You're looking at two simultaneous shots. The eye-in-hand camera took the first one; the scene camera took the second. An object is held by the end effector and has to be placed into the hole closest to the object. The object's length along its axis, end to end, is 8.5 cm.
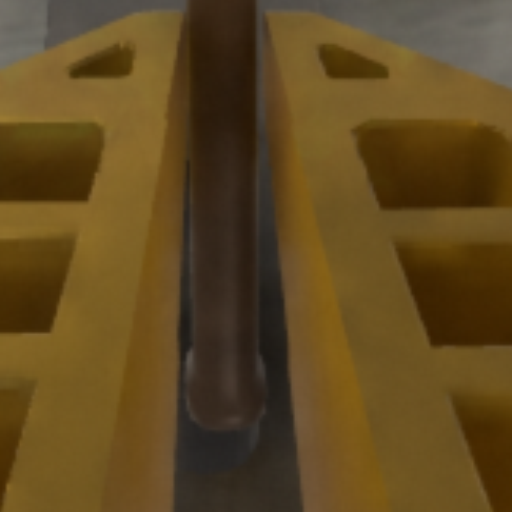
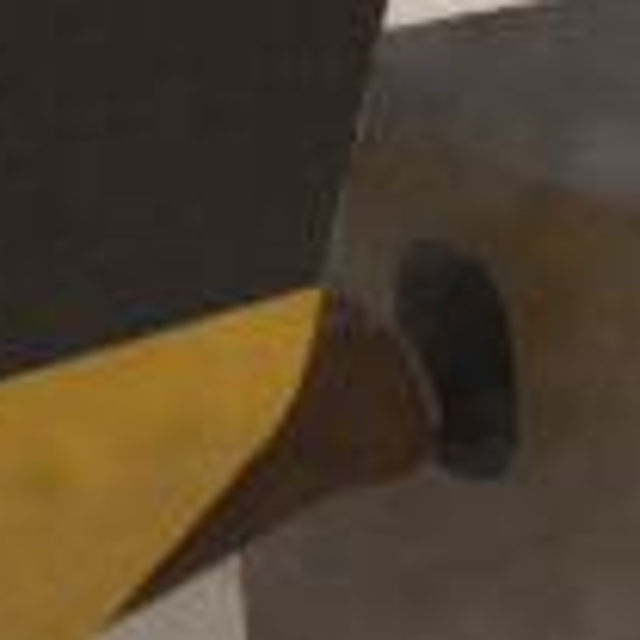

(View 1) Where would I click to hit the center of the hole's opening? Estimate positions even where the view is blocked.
(208, 411)

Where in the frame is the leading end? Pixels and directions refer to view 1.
(225, 399)

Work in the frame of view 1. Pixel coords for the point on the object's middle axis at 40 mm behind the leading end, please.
(221, 49)

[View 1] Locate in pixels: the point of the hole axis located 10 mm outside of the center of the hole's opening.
(205, 364)

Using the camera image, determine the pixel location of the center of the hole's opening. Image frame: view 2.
(455, 361)

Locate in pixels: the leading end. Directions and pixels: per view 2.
(394, 365)

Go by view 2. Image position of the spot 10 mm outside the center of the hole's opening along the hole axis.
(246, 404)

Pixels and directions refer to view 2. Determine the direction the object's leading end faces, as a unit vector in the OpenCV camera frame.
[0.82, -0.48, 0.32]

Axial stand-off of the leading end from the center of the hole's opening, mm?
1.9 mm

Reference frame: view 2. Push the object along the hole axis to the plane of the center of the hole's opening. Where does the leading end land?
(434, 357)

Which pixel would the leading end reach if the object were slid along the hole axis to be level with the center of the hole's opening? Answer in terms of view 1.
(225, 408)

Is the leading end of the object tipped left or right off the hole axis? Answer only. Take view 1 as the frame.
Left

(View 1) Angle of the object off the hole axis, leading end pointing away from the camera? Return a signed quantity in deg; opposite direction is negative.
-19

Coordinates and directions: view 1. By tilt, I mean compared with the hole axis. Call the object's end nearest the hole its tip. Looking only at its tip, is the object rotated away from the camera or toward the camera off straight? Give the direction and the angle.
Toward the camera, 19°
